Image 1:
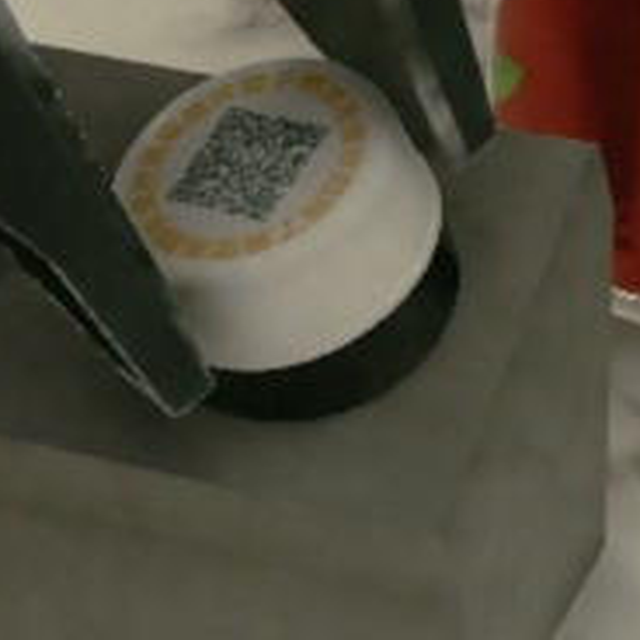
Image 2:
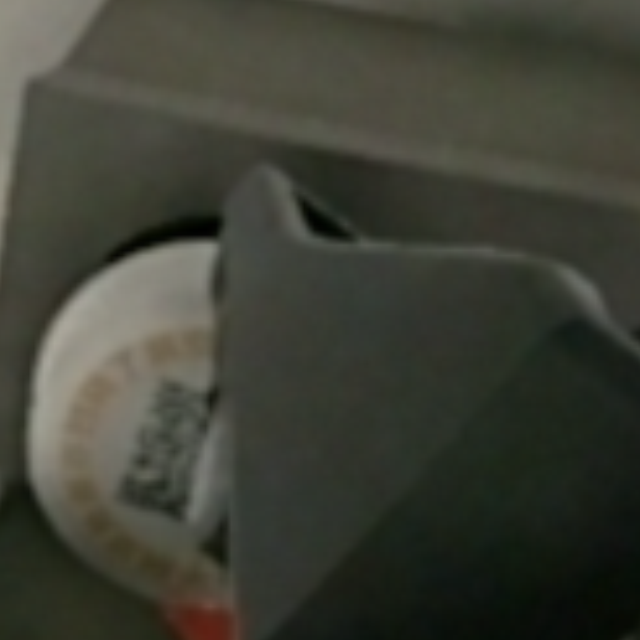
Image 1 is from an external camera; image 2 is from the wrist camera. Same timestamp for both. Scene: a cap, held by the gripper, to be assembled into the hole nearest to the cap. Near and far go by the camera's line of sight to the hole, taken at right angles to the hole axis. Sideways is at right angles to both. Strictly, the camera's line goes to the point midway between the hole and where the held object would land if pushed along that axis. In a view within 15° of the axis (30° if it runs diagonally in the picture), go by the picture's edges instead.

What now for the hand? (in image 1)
Tilt the cap's back end 6 degrees to the right and 9 degrees nearer to the camera, pivoting on its leading end. Then guide it straight in.
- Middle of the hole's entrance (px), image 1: (302, 287)
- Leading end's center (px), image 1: (293, 248)
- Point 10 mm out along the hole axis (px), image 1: (281, 229)
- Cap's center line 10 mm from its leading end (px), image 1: (257, 181)
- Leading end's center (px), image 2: (208, 402)
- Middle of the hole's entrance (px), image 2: (223, 378)
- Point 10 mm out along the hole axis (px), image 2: (203, 411)
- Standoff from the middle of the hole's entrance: 6 mm
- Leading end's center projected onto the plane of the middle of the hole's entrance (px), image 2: (221, 382)
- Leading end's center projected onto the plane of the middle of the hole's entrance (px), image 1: (305, 284)
